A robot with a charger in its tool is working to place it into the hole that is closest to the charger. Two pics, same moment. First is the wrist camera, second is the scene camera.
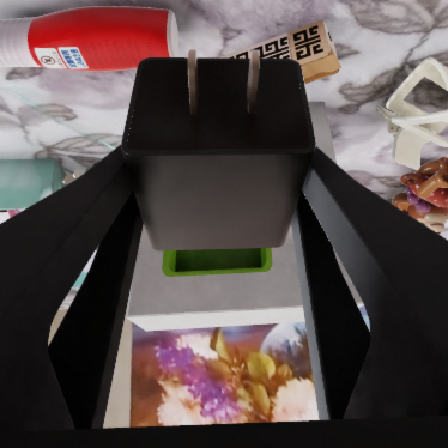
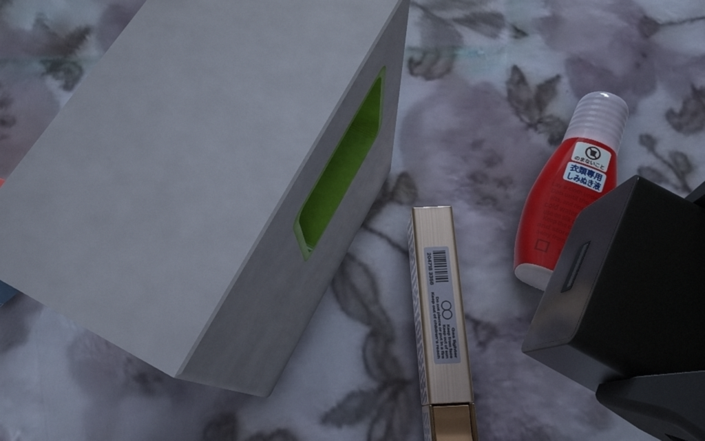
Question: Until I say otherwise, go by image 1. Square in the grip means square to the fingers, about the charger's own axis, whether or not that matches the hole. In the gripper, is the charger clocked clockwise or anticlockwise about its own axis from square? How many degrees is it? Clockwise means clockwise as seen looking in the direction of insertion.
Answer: 1° anticlockwise
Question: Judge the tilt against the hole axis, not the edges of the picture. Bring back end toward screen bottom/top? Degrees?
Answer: Toward screen bottom, 6°
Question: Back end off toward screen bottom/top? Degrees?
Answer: Toward screen top, 6°
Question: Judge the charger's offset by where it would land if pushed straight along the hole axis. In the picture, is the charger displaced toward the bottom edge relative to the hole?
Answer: Yes
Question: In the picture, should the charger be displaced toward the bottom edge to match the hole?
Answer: No
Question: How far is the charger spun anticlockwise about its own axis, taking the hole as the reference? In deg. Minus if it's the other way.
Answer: -1
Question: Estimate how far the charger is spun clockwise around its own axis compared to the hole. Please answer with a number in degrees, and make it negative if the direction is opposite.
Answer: 1
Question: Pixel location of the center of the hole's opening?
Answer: (217, 233)
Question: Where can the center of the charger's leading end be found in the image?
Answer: (218, 203)
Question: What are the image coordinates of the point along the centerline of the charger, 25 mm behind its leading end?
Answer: (219, 162)
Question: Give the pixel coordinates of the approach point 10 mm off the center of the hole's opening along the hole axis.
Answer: (217, 226)
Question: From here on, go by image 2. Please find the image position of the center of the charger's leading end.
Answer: (574, 266)
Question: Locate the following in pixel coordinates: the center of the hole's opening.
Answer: (343, 168)
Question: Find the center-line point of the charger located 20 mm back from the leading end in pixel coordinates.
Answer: (656, 310)
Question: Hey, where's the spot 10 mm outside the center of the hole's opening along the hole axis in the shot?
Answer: (378, 184)
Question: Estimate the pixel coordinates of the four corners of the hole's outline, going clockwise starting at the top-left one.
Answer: (381, 71), (378, 131), (309, 255), (297, 217)
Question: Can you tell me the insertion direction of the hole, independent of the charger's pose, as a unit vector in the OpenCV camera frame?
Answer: [-0.89, -0.42, 0.17]
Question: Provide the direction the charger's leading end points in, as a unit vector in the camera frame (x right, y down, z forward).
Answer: [-0.88, -0.48, 0.07]
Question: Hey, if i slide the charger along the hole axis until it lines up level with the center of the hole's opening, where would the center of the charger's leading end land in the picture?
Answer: (340, 159)
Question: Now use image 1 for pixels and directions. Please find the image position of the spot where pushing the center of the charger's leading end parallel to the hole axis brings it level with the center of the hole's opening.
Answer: (221, 251)
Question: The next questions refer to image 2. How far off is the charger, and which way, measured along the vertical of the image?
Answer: 2 mm toward the top
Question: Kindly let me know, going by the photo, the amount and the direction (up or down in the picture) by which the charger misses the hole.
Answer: Up, 2 mm
